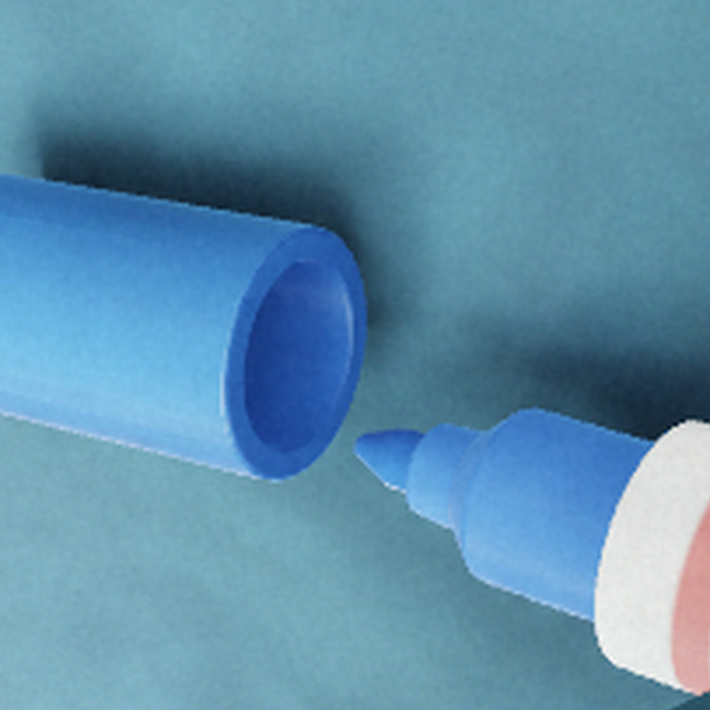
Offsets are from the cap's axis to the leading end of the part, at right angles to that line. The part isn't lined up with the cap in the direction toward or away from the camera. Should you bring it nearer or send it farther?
Nearer
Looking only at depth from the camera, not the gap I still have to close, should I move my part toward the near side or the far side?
Toward the near side.
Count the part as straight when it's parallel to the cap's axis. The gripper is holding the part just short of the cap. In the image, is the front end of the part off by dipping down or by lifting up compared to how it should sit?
up
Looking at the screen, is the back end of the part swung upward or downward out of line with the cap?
downward
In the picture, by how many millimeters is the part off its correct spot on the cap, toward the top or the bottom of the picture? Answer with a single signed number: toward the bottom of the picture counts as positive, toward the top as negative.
+5.5 mm
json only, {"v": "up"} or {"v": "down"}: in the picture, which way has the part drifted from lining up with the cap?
{"v": "down"}
